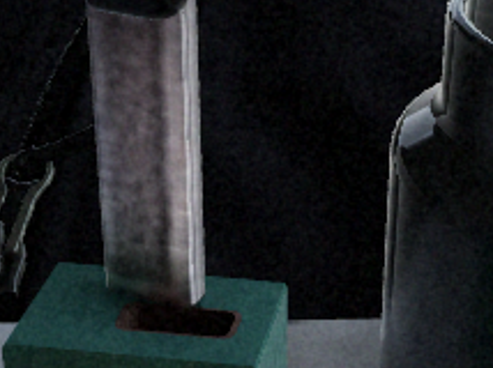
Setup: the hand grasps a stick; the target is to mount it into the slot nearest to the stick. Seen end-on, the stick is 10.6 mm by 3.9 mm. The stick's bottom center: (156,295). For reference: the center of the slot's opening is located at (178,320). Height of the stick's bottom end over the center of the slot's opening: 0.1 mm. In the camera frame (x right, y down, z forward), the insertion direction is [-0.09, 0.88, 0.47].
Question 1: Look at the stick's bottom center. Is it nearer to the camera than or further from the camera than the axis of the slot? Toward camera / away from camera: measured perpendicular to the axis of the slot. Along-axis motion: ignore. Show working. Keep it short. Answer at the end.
Bottom at (156,295), slot at (178,320)
Gap along the axis ≈ 0.1 mm
Pushed straight in, it lands at (156,296)
Its miss has a component of 25.7 px further from the camera
Scale that way ≈ 5.16 px/mm
Offset = 25.7 / 5.16 = 5.0 mm
=> further
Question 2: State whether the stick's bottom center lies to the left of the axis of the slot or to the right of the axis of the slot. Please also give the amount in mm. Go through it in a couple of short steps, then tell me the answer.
Bottom at (156,295), slot at (178,320)
Gap along the axis ≈ 0.1 mm
Pushed straight in, it lands at (156,296)
Its miss has a component of 21.2 px to the left
Scale that way ≈ 9.5 px/mm
Offset = 21.2 / 9.5 = 2.2 mm
=> left, 2.2 mm
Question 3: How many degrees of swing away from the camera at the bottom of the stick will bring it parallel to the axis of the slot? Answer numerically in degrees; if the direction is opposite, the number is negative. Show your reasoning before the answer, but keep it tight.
If it were straight, the stick would be seen about 56° from end-on
It's seen about 57° from end-on
Its back end leans 57 - 56 = 1° further from the camera, so its bottom points nearer to the camera
=> 1
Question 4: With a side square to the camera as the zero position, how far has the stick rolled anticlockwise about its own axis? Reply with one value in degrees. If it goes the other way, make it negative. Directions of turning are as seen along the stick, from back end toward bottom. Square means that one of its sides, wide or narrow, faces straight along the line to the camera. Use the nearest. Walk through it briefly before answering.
Across its bottom, its midline runs from (112,285) to (201,304)
Square to the camera, that would run from (106,298) to (205,291)
So it's rolled about 29° clockwise
=> -29
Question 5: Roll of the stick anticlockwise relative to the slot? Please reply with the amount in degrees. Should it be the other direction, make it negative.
-11
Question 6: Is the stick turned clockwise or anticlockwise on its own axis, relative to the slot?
clockwise
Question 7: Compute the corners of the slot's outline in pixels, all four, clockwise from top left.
(132,302), (237,312), (226,338), (118,327)
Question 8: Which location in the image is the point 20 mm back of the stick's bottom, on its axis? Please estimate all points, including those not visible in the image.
(148,133)
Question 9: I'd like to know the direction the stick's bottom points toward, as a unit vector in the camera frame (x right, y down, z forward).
[-0.09, 0.88, 0.46]
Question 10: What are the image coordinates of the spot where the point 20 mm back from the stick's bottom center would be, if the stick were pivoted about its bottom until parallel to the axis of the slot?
(147,134)
